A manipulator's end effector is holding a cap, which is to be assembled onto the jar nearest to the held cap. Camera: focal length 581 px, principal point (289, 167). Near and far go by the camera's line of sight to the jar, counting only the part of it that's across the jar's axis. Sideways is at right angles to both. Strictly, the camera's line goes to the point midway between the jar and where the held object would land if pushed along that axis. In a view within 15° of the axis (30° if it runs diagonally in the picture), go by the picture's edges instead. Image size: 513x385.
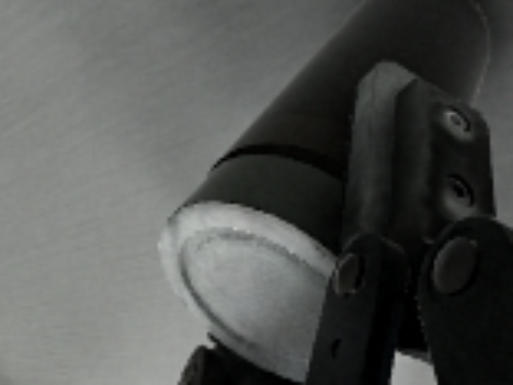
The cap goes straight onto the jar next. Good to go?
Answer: No. Tilt the cap's rear end 4.2° closer to the camera, pivoting on its leading end. Then guide it straight on.
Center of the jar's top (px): (300, 239)
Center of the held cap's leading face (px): (297, 249)
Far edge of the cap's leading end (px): (266, 300)
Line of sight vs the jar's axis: 48.4°
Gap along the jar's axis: 1.7 mm
